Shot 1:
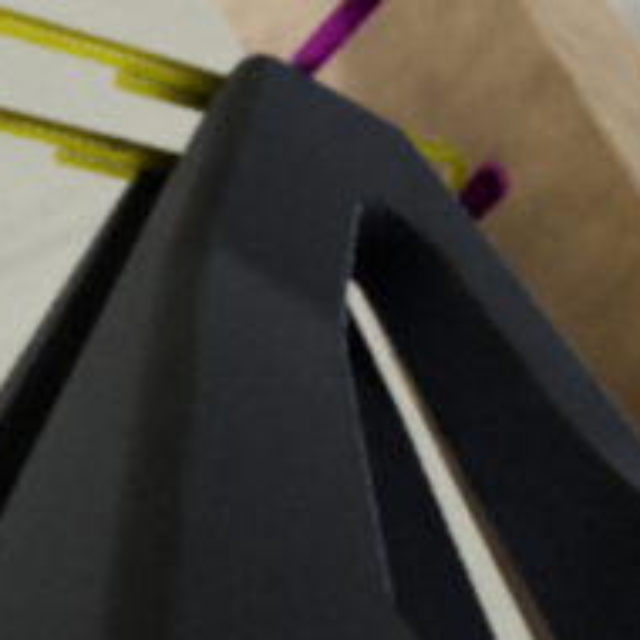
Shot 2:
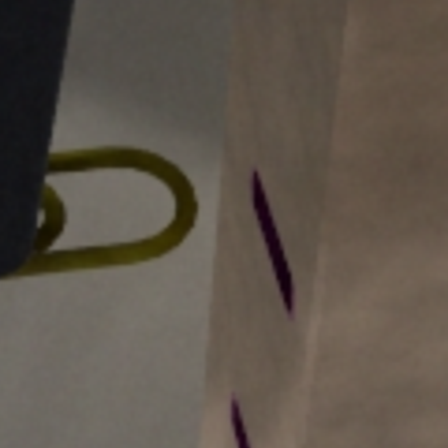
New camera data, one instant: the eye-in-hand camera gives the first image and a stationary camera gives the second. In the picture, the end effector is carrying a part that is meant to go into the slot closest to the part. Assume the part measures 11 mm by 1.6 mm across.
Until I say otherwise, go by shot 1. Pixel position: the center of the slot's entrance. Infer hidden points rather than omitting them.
(447, 225)

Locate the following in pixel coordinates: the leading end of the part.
(446, 201)

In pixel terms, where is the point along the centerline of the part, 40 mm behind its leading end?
(36, 92)

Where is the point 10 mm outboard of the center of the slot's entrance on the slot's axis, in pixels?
(367, 203)

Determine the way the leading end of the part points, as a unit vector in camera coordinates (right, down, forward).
[0.67, 0.18, 0.72]

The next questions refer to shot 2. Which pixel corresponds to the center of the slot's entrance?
(272, 239)

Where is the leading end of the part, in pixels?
(195, 196)

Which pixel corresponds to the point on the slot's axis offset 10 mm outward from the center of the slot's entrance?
(132, 254)

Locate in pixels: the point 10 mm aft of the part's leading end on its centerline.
(56, 211)

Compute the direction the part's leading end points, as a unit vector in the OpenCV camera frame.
[0.96, -0.09, 0.26]

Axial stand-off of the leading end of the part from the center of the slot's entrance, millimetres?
4.9 mm

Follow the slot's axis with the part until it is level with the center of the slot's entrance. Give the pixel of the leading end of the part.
(262, 189)

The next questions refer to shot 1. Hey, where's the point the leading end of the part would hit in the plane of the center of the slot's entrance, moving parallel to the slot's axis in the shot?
(483, 212)

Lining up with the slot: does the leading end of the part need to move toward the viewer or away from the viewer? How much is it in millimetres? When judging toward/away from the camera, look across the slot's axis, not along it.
away, 3.4 mm

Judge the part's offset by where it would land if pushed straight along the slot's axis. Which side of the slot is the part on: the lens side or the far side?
the lens side

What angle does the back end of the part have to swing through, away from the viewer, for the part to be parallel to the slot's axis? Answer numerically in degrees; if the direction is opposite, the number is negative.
-0.4

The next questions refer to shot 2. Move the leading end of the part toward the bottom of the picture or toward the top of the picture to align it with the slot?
down
